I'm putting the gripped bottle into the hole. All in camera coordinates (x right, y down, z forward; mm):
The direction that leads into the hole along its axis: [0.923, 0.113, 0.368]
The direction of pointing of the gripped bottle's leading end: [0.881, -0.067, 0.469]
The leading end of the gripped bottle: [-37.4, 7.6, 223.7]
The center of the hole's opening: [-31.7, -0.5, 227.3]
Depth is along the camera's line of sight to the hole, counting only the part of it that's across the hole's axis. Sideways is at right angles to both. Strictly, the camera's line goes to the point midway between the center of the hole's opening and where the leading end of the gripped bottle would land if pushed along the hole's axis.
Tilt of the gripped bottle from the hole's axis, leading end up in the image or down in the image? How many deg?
Up, 10°

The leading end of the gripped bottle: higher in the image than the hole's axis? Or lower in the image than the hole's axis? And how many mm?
Lower, 8.8 mm

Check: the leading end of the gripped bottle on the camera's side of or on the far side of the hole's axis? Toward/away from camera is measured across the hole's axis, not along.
Camera's side

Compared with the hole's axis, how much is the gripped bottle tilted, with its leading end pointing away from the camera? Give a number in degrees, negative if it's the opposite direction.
6
